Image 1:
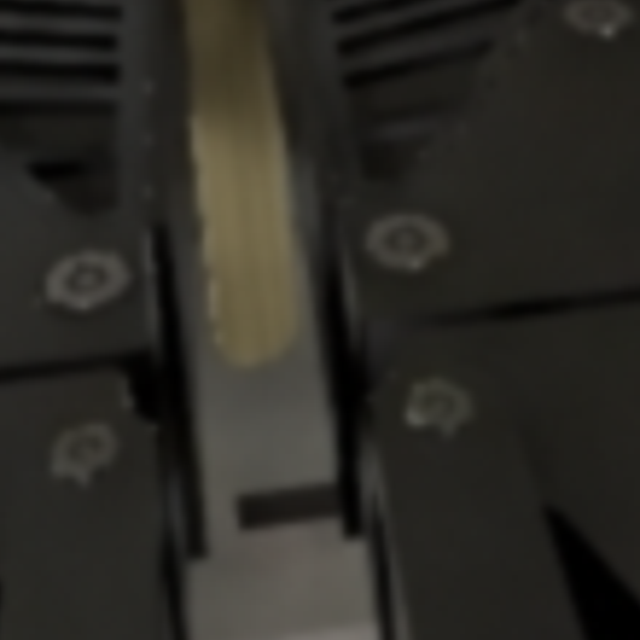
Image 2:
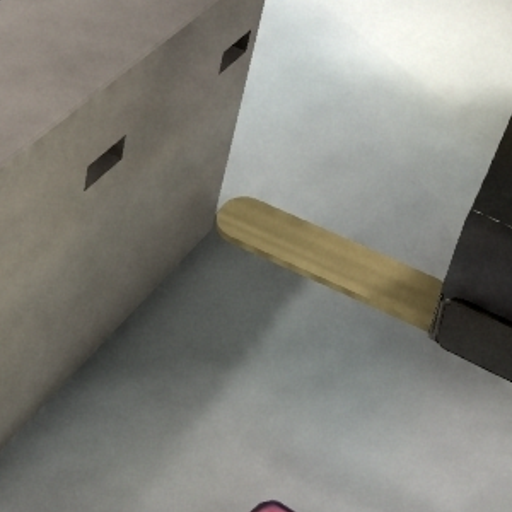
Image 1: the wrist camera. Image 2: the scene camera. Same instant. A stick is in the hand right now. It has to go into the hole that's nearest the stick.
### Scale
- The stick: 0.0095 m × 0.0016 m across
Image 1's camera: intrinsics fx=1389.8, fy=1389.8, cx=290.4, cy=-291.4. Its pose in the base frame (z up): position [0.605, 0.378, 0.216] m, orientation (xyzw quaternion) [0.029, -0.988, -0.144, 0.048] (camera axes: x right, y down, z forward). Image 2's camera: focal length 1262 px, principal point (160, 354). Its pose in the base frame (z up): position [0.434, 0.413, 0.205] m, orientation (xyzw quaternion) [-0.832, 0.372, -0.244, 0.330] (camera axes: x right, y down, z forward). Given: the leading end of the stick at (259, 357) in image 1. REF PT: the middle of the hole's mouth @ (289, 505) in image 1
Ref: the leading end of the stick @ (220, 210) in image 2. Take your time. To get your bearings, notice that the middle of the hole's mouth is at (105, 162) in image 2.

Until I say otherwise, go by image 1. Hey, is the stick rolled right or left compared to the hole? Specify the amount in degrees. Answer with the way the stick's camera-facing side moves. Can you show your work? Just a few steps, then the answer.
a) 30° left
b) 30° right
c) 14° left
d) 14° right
Across its leading end, its midline runs from (229, 367) to (289, 348)
Matched to the hole, that would run from (227, 361) to (290, 353)
So it's rolled about 14° right
So: d

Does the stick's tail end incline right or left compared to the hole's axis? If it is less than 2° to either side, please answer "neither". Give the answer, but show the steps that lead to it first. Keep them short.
Leading end at (259, 357)
30 mm back along its center line: (237, 135)
If it were straight, that would be at (233, 134)
The difference has a component of 4.3 px right
At about 9.21 px/mm, that's 4.3 / 9.21 = 0.5 mm
Its tail end leans asin(0.5 / 30) = 1° that way, so its leading end points left
So: neither

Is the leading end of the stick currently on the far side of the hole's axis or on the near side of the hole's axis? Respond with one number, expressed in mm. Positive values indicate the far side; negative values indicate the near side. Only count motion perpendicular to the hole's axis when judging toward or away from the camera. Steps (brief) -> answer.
Image 1: leading end at (259, 357), hole at (289, 505)
Image 2: leading end at (220, 210), hole at (105, 162)
Let g be the gap along the axis, d the offset away from image 1's camera, and s the offset to the right in image 1
s ≈ -1.6 mm
In image 1 it looks 15.1 mm out along the axis: 0.68 g + 0.73 d = 15.1
In image 2 it looks -0.6 mm across the axis (down is positive): 0.8 d + 0.6 s = -0.6
Solving: g = 21.7 mm, d = 0.4 mm
So: 0.4

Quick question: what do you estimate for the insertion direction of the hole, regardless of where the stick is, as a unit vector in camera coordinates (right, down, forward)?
[0.09, 0.95, 0.30]

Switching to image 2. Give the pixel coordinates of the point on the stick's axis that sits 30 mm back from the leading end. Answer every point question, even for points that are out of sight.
(384, 283)

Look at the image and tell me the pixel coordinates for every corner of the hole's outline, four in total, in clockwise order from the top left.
(87, 166), (125, 134), (121, 159), (83, 191)

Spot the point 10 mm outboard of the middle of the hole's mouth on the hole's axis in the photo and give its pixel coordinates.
(156, 185)

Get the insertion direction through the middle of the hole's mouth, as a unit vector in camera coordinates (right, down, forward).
[-0.87, -0.42, 0.26]

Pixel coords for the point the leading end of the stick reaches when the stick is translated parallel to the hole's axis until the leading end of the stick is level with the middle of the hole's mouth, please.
(109, 160)

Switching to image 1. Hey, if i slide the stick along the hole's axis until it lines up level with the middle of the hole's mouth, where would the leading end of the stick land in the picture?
(276, 505)
